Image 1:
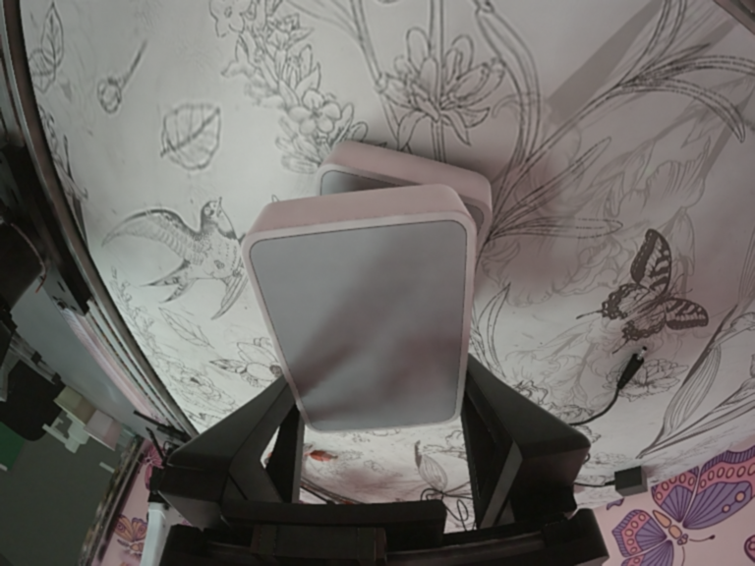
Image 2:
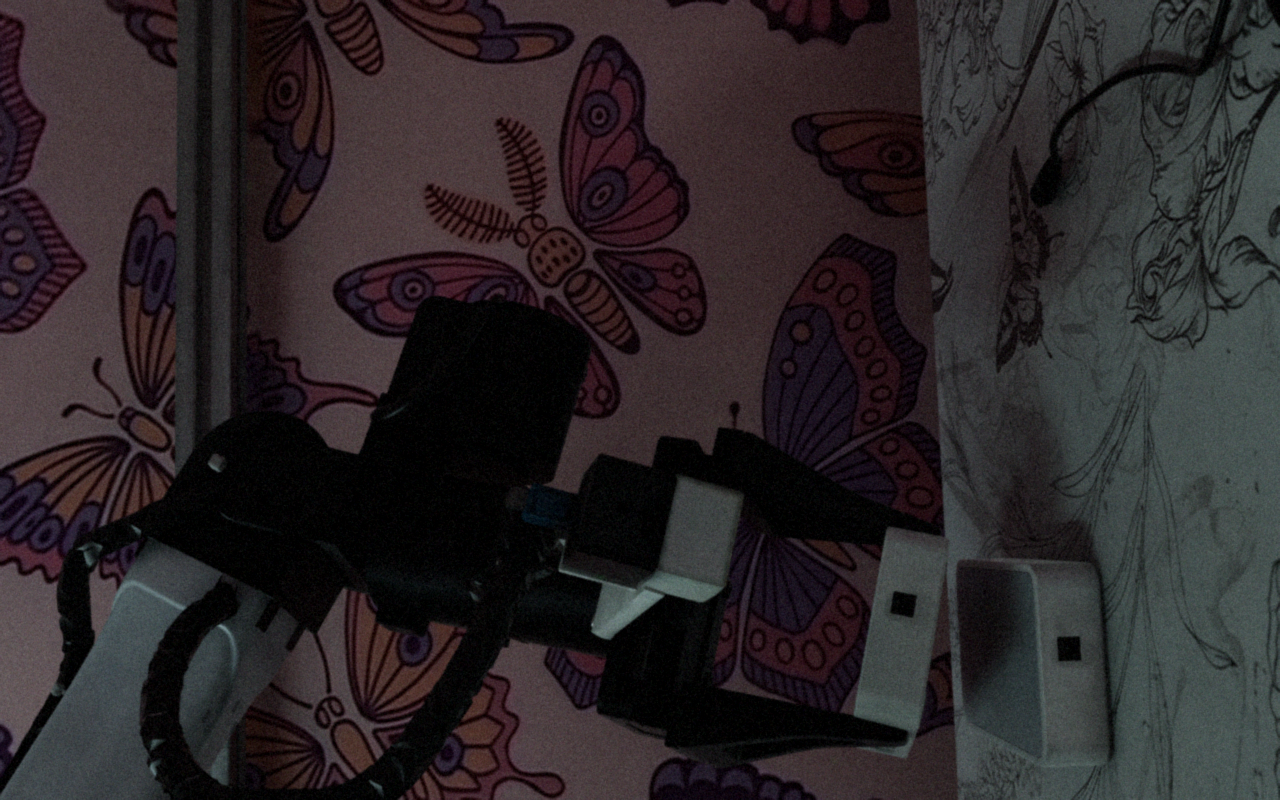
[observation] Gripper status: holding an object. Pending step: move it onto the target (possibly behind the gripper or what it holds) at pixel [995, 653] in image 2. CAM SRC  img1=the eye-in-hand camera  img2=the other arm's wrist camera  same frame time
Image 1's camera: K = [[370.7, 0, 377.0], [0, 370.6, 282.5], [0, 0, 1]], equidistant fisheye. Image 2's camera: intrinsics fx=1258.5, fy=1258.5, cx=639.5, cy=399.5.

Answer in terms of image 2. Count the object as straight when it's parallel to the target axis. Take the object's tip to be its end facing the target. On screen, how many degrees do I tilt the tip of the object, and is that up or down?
13.6°, up
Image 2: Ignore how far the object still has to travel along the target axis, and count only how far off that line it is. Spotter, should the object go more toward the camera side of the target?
Yes
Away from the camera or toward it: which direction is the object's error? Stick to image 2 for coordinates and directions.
Away from the camera.
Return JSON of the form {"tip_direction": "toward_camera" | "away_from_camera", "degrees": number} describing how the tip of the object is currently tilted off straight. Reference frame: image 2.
{"tip_direction": "toward_camera", "degrees": 11.8}
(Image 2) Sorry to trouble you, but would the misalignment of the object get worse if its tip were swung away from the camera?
No
